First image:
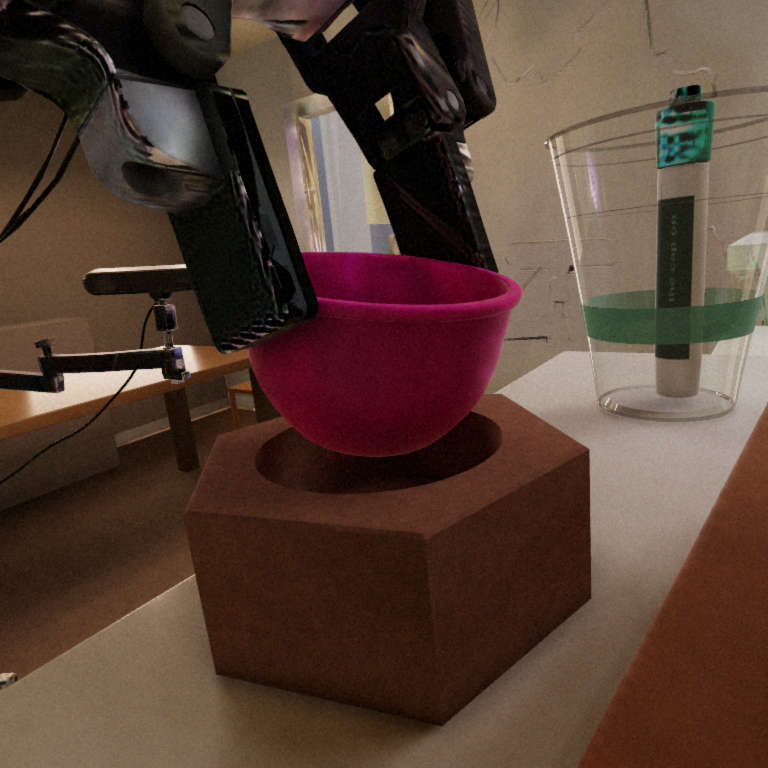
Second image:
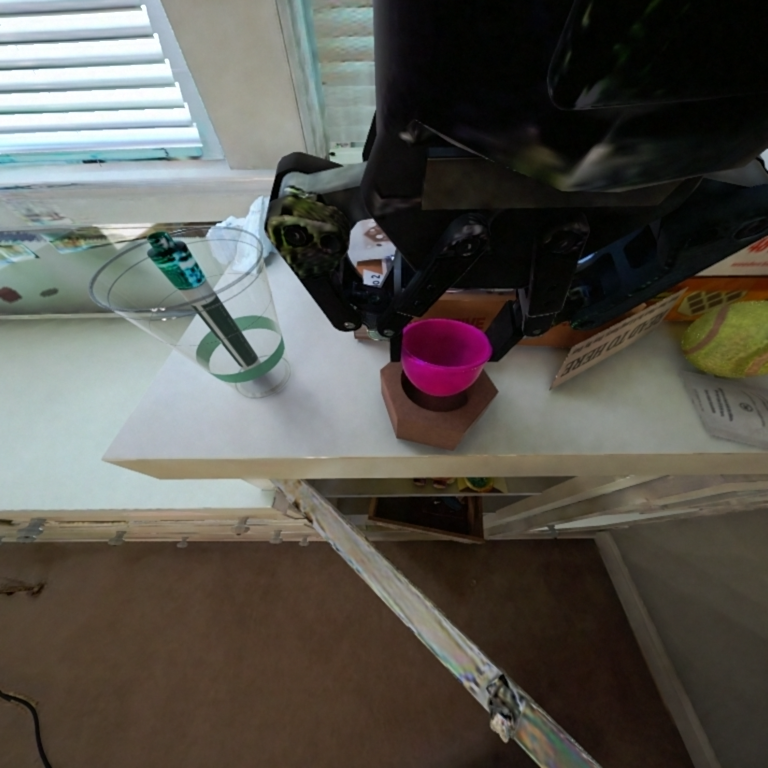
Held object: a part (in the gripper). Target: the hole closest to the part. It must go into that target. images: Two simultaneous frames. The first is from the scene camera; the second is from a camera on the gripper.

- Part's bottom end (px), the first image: (368, 422)
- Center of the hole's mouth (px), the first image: (378, 439)
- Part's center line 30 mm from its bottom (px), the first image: (376, 294)
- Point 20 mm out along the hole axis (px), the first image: (368, 354)
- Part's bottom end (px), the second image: (437, 380)
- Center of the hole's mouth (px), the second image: (437, 379)
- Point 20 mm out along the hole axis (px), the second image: (441, 362)
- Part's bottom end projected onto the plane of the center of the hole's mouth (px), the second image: (436, 383)
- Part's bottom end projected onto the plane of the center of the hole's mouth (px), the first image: (370, 436)

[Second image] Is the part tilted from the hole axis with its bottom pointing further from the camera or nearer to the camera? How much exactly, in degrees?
Nearer, 12°

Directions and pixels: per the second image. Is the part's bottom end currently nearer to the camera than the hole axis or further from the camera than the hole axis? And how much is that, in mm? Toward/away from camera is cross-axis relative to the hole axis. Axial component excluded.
Nearer, 3.4 mm

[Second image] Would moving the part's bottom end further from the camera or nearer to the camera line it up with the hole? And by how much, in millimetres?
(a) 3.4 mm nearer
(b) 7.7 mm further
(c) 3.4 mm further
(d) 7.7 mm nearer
c
